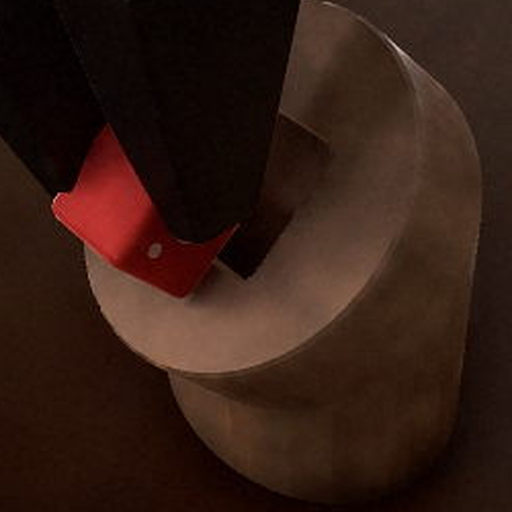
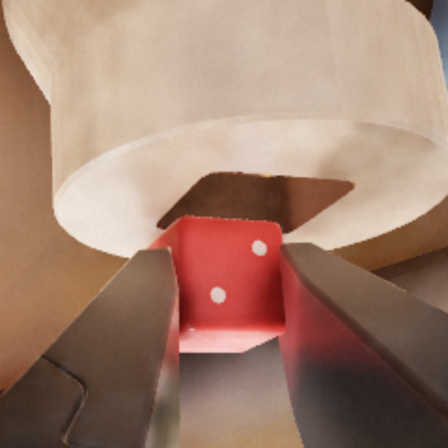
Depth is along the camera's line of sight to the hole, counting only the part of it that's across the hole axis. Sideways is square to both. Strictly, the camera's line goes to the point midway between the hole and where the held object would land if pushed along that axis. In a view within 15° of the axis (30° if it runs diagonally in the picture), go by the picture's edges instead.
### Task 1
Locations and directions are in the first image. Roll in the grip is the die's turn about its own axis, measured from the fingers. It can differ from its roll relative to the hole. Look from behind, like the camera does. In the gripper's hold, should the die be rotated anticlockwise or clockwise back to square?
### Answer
It should be rotated anticlockwise by 20 degrees.
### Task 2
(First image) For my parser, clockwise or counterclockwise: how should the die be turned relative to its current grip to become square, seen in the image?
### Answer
counterclockwise
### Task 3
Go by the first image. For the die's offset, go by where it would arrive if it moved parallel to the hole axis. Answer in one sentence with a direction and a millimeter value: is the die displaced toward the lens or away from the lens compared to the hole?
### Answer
It is displaced 2.7 mm away from the lens.
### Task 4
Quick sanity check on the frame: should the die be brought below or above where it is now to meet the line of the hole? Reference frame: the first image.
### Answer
Above
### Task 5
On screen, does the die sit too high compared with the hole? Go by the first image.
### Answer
No
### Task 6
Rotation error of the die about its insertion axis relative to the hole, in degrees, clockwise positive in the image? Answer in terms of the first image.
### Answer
+2
